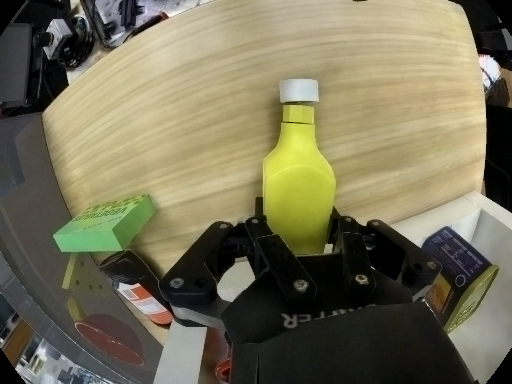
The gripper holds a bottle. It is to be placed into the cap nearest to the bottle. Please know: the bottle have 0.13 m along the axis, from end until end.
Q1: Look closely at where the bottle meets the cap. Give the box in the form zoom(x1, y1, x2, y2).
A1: zoom(230, 80, 370, 220)
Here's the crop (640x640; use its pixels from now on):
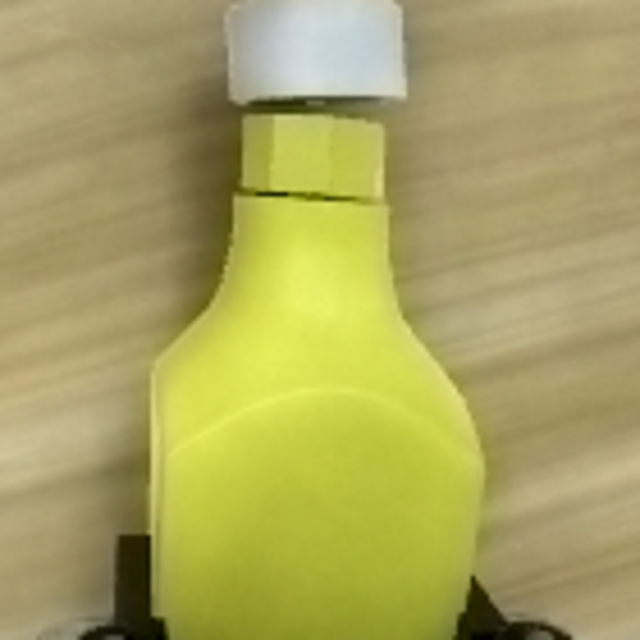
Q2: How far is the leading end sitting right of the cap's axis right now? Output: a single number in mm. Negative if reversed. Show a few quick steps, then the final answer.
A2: Leading end at [316, 120], cap at [318, 99]
Gap along the axis ≈ 3.4 mm
Pushed straight in, it lands at [314, 98]
Its miss has a component of 3.8 px left
Scale that way ≈ 6.59 px/mm
Offset = 3.8 / 6.59 = 0.6 mm
Answer: -0.6
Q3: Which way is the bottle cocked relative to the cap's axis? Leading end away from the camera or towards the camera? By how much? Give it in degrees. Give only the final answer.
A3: 4° away
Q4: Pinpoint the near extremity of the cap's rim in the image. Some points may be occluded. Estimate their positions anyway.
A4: [318, 96]
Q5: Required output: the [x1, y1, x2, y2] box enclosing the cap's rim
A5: [243, 96, 394, 102]
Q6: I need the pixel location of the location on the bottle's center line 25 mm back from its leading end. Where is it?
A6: [309, 282]
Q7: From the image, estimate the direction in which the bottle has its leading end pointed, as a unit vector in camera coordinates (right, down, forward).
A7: [0.02, -0.94, -0.34]
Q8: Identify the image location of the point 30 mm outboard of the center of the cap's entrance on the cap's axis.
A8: [326, 289]
